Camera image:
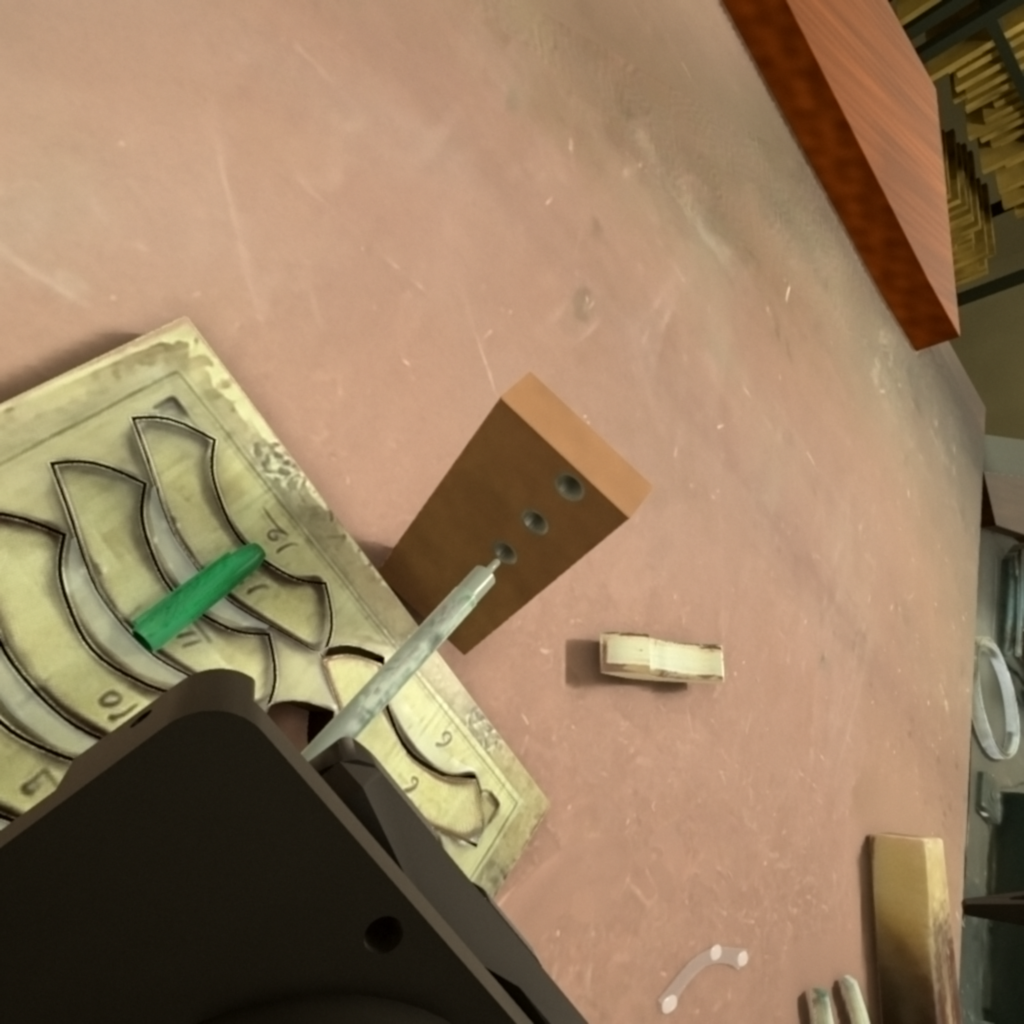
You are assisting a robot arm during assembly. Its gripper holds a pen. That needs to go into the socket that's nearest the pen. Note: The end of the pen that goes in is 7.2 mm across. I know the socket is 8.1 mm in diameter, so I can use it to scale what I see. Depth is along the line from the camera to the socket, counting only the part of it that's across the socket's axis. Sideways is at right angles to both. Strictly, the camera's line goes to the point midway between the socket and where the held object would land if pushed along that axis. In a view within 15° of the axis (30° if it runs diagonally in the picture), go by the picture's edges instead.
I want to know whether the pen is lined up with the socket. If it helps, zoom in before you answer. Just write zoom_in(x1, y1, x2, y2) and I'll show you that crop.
zoom_in(420, 460, 580, 620)
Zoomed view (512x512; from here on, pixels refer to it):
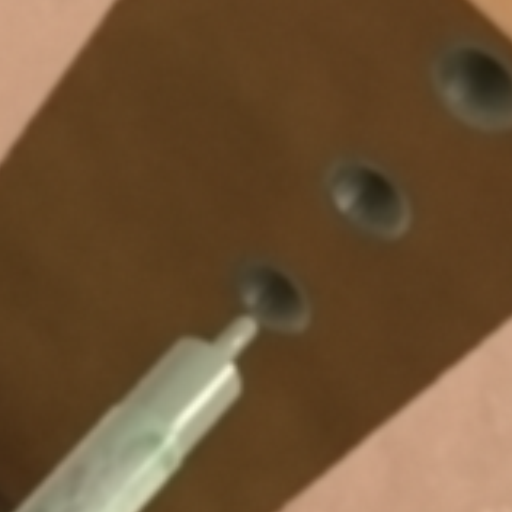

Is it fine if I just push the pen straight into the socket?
Yes. It's lined up and straight, so slide it straight in.
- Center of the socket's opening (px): (366, 198)
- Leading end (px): (251, 320)
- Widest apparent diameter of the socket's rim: 83 px
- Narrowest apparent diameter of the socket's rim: 53 px
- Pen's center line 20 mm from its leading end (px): (123, 460)
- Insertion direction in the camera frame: [0.53, -0.56, 0.64]
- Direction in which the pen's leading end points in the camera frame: [0.55, -0.57, 0.61]
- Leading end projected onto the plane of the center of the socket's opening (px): (361, 198)
